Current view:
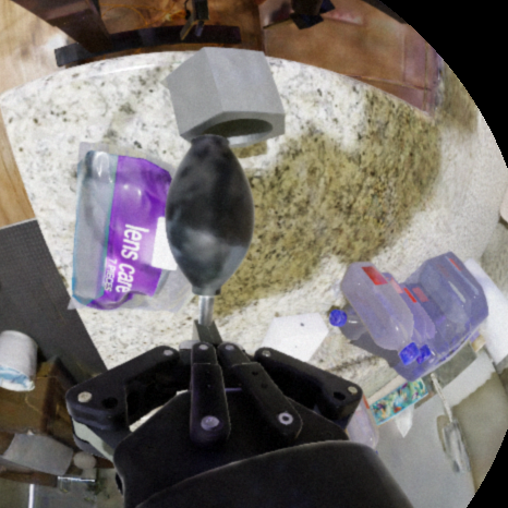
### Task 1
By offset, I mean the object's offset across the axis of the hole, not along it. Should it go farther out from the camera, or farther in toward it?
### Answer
Farther out from the camera, 6.9 mm.
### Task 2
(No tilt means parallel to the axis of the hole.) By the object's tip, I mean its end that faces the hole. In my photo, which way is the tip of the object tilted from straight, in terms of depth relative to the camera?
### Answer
Away from the camera
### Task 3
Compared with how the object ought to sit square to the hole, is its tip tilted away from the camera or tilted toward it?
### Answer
Away from the camera
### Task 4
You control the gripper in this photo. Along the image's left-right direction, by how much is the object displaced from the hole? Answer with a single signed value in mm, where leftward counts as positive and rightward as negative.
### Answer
+17.5 mm
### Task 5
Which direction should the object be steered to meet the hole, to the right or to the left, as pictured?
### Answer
It should be steered to the right.
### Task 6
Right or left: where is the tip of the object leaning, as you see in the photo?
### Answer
right
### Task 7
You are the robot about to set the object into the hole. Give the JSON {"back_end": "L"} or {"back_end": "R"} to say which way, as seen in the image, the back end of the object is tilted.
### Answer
{"back_end": "L"}
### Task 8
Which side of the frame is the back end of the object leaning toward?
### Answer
Left
